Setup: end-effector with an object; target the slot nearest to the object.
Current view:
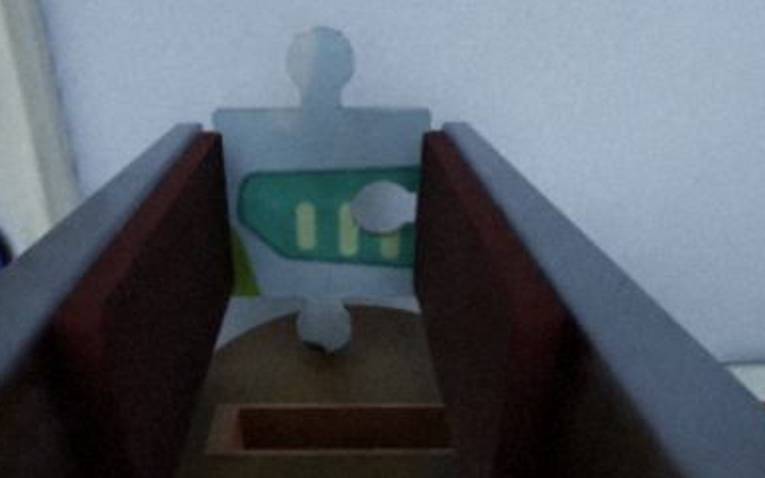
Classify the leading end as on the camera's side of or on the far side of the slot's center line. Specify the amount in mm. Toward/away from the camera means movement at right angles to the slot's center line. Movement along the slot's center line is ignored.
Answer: 15.1 mm to the far side
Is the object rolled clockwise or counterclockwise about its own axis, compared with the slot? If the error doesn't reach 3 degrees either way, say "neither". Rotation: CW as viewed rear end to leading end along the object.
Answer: neither
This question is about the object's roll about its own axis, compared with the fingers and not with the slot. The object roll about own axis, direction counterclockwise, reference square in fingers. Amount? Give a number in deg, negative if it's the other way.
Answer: 0
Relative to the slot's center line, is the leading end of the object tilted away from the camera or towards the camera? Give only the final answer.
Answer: Towards
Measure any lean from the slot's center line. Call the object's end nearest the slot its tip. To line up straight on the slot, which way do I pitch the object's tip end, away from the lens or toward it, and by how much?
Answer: Away from the lens, 2°
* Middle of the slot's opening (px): (358, 427)
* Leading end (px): (324, 348)
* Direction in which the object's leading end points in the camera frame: [0.00, 0.92, 0.40]
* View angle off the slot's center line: 41 degrees
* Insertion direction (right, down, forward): [0.01, 0.90, 0.43]
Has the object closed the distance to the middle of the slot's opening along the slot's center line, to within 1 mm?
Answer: Yes
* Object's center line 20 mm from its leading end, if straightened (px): (321, 238)
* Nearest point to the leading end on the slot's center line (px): (358, 424)
